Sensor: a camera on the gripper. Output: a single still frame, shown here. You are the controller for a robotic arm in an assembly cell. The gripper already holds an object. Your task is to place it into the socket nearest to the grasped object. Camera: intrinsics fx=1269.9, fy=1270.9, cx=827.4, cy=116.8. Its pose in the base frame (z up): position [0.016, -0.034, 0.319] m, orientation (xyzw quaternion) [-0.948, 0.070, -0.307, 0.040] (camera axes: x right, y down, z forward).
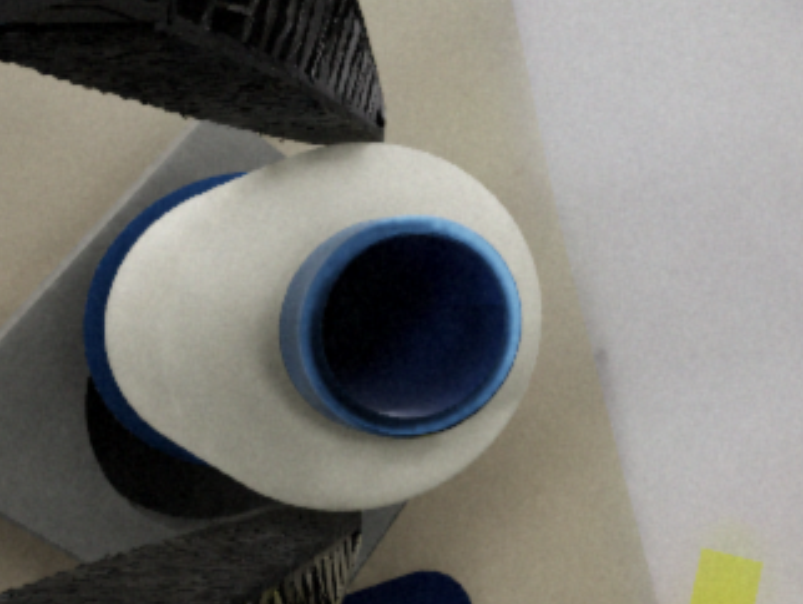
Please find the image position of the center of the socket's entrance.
(251, 388)
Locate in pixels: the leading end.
(249, 317)
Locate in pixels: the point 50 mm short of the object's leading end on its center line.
(306, 318)
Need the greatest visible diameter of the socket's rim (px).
320 px
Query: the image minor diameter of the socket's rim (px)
284 px
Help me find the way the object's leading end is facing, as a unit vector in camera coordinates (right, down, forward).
[-0.56, 0.12, 0.82]
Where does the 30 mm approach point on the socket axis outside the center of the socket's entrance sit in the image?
(285, 397)
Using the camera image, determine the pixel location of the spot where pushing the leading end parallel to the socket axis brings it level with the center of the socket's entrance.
(242, 316)
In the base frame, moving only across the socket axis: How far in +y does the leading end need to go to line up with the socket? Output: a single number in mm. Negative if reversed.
-14.7
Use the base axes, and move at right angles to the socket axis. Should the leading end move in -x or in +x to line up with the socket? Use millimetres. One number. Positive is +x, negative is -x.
-0.3
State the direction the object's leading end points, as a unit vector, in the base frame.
[0.02, -0.01, -1.00]
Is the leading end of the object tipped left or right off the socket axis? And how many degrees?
Right, 1 degree
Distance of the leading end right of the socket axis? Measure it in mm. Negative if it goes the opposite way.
-2.6
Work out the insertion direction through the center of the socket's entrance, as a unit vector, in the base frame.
[0.00, 0.00, -1.00]
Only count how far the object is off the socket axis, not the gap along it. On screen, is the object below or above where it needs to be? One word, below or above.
above
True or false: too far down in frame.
False
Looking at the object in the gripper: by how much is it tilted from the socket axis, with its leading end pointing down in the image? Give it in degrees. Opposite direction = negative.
0
